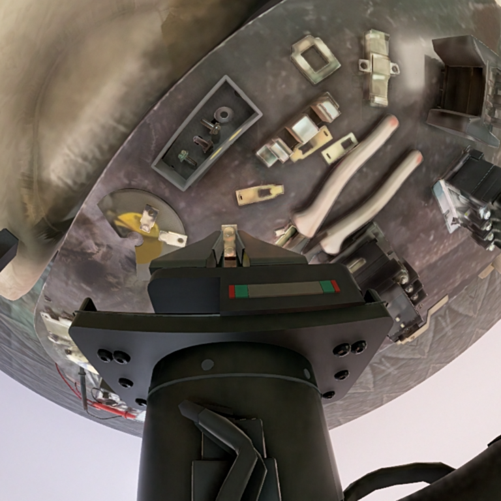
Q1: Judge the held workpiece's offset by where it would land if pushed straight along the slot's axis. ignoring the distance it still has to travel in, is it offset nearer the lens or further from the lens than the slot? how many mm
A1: nearer the lens, 5.3 mm
